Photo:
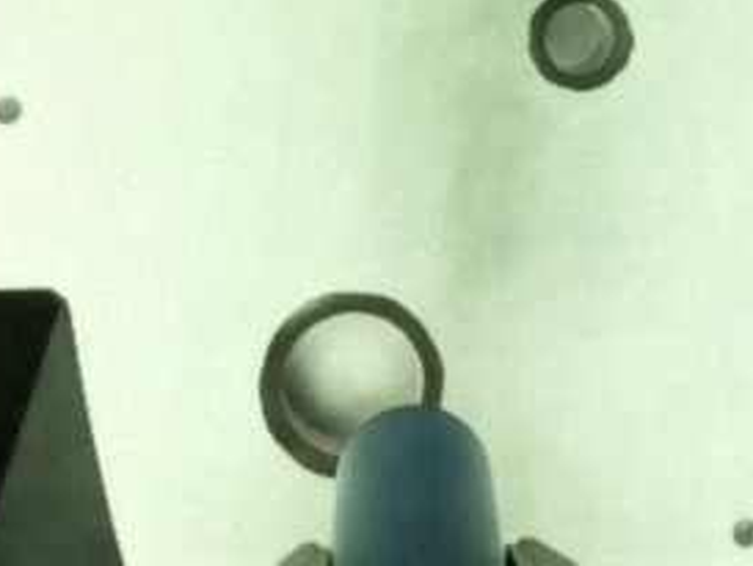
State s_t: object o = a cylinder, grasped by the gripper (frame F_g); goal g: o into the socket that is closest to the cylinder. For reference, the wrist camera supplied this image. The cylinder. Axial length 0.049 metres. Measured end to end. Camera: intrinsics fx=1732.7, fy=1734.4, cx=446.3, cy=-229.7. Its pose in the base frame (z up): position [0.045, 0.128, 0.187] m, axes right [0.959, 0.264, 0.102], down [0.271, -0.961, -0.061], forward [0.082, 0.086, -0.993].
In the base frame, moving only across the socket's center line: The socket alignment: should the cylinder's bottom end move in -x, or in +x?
-x
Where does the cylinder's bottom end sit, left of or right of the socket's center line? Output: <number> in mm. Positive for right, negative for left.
+4.5
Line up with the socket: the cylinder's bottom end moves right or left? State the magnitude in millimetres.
Left, 4.5 mm
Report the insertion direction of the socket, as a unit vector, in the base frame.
[0.00, 0.00, -1.00]
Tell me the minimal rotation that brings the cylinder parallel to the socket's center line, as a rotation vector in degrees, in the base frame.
[-2, 3, 0]
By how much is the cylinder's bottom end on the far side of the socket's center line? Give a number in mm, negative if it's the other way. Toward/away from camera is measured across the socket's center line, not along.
+2.5
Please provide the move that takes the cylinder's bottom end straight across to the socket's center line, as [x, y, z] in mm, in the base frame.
[-5.1, 0.1, 0.0]
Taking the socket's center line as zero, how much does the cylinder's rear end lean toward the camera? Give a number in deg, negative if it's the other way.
0
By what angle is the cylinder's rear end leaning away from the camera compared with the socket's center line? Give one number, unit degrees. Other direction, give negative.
0
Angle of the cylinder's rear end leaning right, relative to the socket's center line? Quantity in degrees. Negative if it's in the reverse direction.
-4
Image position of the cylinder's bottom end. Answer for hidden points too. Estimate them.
[413, 482]
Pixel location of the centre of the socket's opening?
[352, 386]
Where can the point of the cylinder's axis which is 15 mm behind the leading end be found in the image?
[416, 541]
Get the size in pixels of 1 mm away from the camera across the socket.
8.5
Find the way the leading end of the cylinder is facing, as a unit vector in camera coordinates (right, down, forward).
[-0.03, 0.04, 1.00]
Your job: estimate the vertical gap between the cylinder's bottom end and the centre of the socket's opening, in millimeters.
29.0 mm
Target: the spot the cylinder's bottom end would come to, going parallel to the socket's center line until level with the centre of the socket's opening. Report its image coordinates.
[393, 397]
